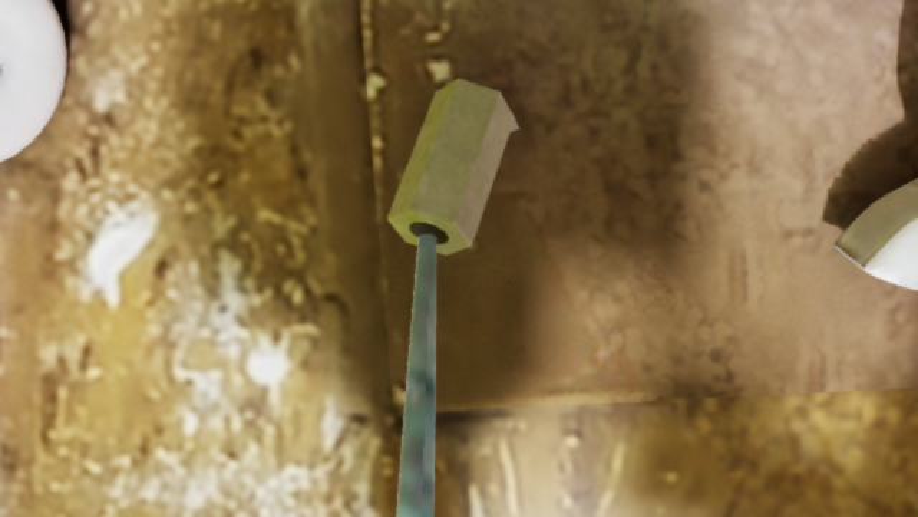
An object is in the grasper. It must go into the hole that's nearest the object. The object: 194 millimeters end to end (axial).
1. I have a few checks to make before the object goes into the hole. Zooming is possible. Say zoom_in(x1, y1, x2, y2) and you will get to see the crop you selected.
zoom_in(290, 200, 550, 460)
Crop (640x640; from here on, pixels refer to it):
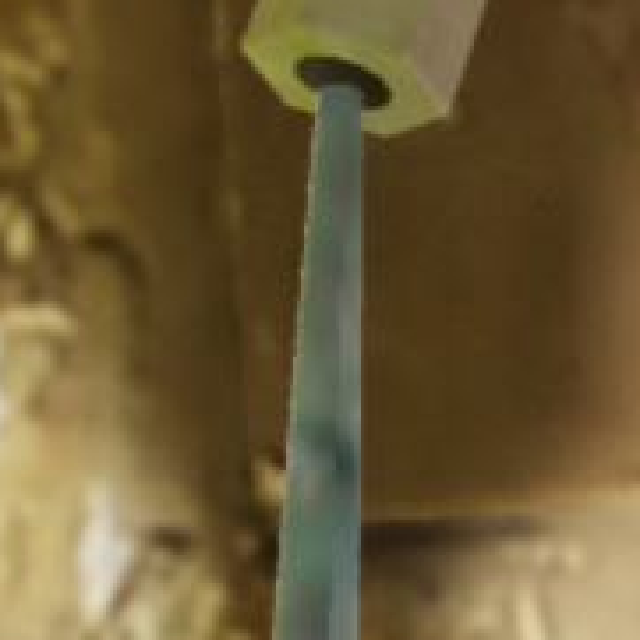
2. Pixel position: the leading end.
(339, 95)
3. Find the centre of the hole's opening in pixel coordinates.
(343, 82)
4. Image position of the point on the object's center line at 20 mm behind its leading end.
(329, 330)
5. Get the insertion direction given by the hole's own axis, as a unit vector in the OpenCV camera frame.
[0.29, -0.86, 0.41]
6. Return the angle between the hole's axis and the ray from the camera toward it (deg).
64.9
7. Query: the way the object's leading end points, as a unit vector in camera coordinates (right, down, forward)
[0.02, -0.87, 0.49]
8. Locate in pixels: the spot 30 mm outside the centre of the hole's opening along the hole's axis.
(217, 431)
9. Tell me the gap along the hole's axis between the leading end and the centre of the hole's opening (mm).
2.1
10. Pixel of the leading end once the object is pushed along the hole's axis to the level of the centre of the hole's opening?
(347, 72)
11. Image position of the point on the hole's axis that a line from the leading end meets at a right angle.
(334, 105)
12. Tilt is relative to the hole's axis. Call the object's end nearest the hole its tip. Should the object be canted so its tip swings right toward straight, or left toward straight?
Right
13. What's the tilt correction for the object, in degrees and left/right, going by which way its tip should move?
14.9° right
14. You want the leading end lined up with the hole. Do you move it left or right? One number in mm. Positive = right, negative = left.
-0.1
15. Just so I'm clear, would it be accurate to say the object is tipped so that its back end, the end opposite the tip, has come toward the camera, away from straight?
Yes
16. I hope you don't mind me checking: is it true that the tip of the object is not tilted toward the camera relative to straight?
Yes
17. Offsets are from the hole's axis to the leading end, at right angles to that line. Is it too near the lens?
Yes
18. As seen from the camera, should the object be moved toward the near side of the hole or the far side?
far
